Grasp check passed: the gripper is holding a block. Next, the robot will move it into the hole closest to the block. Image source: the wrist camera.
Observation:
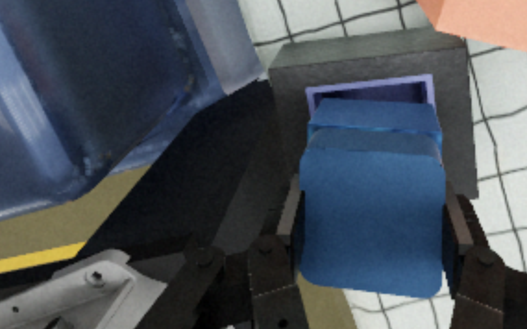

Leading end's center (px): [375, 154]
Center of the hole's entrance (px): [375, 137]
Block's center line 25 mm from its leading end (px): [373, 178]
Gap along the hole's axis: 9.6 mm
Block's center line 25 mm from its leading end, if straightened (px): [377, 186]
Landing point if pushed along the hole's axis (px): [375, 144]
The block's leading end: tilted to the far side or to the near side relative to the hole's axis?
Far side
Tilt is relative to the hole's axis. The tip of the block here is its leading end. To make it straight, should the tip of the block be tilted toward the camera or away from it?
The tip should be tilted 9.8° toward the camera.
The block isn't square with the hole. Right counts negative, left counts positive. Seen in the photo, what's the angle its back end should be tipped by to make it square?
-4.2°
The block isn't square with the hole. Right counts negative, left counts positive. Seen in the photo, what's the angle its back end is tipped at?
4.2°
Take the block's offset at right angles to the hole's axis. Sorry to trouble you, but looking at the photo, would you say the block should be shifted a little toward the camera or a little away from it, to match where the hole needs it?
toward
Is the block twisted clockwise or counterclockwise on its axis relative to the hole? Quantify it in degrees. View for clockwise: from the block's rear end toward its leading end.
Clockwise, 8.0°
